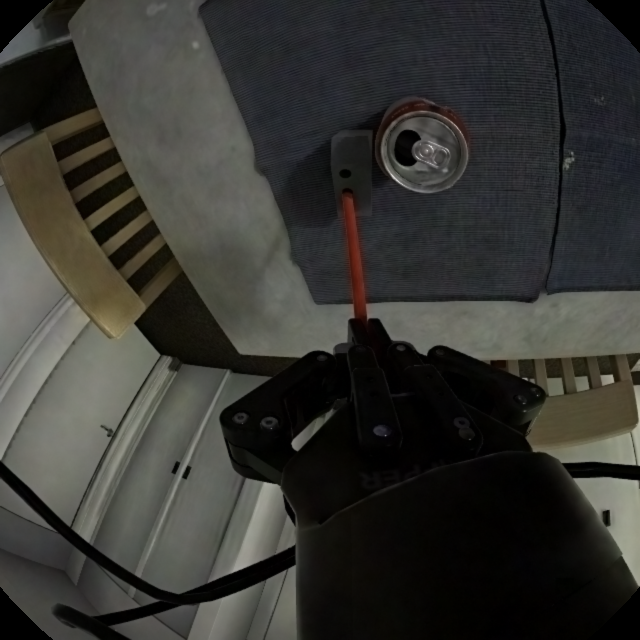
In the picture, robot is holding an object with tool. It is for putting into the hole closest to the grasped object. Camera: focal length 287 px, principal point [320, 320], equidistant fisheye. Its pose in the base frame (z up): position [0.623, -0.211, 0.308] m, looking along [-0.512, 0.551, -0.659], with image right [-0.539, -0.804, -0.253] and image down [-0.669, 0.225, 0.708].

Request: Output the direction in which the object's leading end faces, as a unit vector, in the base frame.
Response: [0.45, 0.02, -0.89]
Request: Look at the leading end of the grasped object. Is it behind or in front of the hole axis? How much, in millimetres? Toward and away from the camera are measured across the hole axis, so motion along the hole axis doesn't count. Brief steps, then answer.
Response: Leading end at [346, 194], hole at [347, 192]
Gap along the axis ≈ 7.9 mm
Pushed straight in, it lands at [346, 188]
Its miss has a component of 3.6 px toward the viewer
Scale that way ≈ 0.82 px/mm
Offset = 3.6 / 0.82 = 4.4 mm
Answer: 4.4 mm in front
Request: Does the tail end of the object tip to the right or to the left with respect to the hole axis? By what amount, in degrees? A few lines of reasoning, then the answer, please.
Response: Leading end at [346, 194]
50 mm back along its center line: [352, 241]
If it were straight, that would be at [347, 241]
The difference has a component of 5.5 px to the right
At about 1.36 px/mm, that's 5.5 / 1.36 = 4.0 mm
Its tail end leans asin(4.0 / 50) = 5° that way, so its leading end points to the left
Answer: 5° right
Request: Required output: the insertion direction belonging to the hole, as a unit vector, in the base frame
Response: [0.42, -0.05, -0.91]
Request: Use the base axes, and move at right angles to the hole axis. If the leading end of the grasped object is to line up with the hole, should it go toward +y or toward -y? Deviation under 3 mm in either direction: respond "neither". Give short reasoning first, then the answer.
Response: Move to the right ≈ 0.2 mm, along [-0.50, -0.85, -0.18]
Move away from the viewer ≈ 4.4 mm, along [-0.76, 0.53, -0.38]
y: 0.2 × -0.85 + 4.4 × 0.53 = 2.2 mm
Answer: neither
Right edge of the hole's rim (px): [352, 192]
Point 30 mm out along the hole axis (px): [347, 217]
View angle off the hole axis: 44°
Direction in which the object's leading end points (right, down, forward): [-0.03, -0.93, 0.37]
